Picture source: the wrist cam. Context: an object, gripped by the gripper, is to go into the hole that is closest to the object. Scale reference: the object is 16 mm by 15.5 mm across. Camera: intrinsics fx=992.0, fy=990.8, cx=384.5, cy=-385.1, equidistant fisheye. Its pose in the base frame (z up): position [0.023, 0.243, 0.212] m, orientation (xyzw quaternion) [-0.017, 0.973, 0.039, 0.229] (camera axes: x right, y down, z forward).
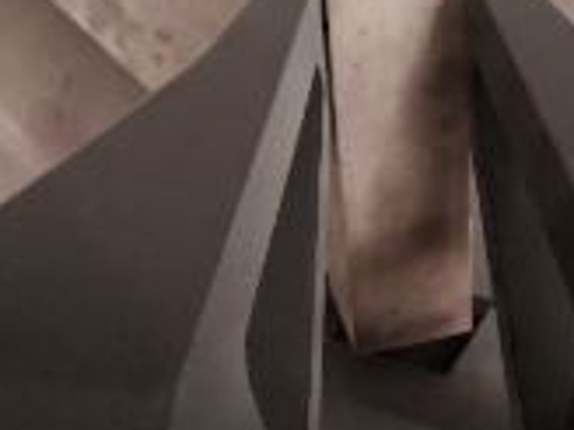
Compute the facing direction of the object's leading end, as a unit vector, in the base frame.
[-0.07, 1.00, 0.00]
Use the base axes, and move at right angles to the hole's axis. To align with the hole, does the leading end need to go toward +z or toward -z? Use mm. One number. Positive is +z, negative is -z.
-0.8
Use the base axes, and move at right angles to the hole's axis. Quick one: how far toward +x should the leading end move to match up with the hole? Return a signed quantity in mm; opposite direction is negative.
-2.0
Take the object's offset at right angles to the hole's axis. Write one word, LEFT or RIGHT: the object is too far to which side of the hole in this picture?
LEFT
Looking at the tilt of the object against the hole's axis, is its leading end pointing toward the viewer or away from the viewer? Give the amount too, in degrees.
0 degrees
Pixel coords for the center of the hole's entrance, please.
[414, 320]
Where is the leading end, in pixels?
[398, 310]
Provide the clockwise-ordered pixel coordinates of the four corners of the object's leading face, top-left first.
[329, 288], [436, 266], [472, 331], [356, 358]
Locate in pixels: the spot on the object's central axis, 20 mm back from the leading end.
[392, 204]
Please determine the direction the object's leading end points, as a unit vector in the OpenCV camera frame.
[0.05, 1.00, 0.06]
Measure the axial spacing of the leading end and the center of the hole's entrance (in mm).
1.9 mm
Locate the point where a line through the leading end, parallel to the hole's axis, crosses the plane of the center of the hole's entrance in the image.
[399, 320]
